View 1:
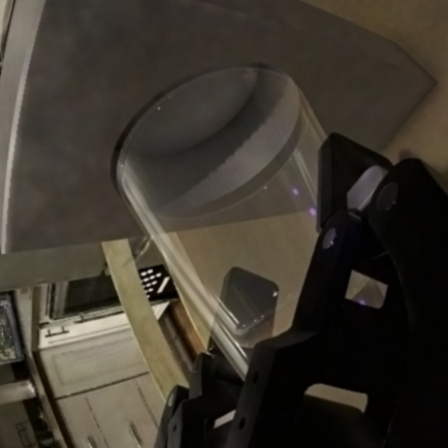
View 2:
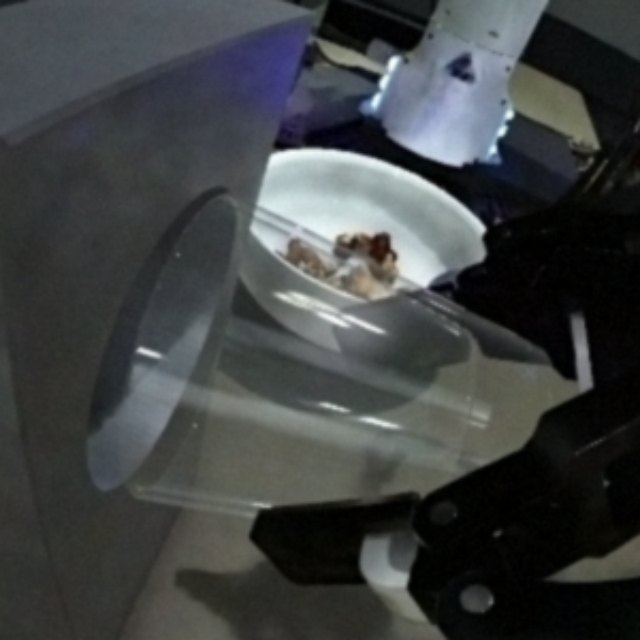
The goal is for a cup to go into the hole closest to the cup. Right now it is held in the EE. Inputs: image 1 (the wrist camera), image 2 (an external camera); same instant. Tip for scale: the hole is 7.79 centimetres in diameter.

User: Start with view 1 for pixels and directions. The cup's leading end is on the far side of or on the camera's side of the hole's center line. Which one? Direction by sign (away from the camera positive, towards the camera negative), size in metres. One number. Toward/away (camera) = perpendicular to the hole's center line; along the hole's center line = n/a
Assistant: -0.0005

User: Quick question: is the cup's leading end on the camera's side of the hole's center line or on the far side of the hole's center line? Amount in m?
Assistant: 0.0005 m to the camera's side

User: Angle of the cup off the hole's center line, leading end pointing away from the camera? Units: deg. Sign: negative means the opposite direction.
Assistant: 5

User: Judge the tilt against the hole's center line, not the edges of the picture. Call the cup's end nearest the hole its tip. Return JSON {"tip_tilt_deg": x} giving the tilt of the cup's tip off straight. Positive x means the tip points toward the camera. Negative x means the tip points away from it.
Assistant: {"tip_tilt_deg": -5}

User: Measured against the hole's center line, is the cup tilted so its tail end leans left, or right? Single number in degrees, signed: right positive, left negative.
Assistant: -1

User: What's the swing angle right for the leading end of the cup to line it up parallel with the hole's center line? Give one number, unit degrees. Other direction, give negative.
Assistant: -1
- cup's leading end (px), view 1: (217, 154)
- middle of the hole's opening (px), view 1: (211, 147)
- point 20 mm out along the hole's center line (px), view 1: (235, 187)
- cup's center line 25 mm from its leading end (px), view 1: (247, 206)
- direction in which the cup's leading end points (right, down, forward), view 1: [-0.45, -0.70, 0.55]
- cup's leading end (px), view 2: (187, 346)
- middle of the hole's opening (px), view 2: (168, 340)
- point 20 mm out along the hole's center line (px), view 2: (242, 372)
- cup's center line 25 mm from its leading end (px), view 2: (284, 377)
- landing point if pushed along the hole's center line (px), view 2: (169, 339)
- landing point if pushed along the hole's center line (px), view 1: (212, 145)

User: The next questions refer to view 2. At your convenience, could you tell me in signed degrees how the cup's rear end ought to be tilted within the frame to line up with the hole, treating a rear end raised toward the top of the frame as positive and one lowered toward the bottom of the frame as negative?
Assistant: -5°
